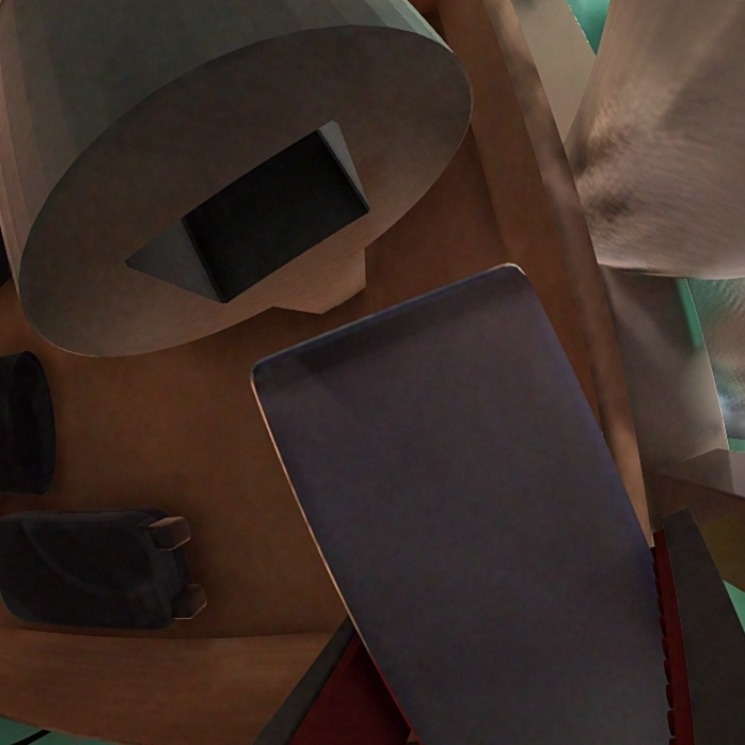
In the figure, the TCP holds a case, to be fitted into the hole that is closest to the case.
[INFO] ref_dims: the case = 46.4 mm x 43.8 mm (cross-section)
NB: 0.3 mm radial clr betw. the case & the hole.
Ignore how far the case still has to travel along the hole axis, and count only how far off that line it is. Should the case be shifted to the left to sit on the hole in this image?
Yes
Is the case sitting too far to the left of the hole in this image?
No
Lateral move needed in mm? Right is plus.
-8.6 mm
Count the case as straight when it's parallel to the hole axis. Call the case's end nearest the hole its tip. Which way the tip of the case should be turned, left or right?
It should be turned to the left.
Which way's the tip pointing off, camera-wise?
Away from the camera.
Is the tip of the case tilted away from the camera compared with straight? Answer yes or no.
yes
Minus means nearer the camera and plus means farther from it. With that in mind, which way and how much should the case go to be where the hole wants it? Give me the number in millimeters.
+4.7 mm
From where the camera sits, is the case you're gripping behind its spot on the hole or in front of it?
In front
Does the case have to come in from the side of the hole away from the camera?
No
